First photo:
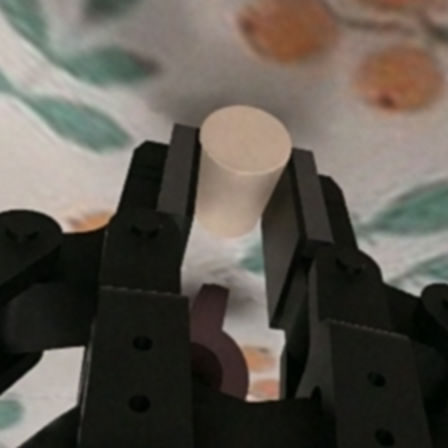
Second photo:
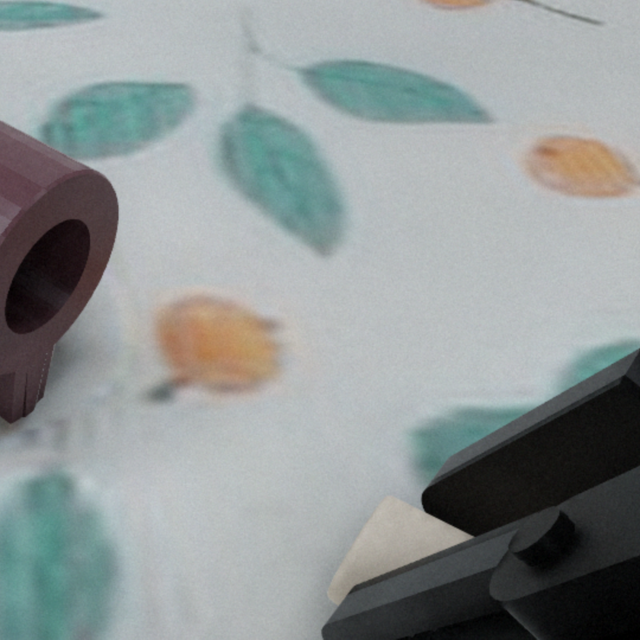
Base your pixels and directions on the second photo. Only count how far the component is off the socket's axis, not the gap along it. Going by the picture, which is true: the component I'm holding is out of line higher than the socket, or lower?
lower
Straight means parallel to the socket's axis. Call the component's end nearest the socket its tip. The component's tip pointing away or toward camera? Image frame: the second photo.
away
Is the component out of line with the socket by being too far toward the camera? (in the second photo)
No
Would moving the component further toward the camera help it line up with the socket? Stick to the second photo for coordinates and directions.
Yes
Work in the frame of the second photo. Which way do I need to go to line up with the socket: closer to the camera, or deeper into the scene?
Closer to the camera.
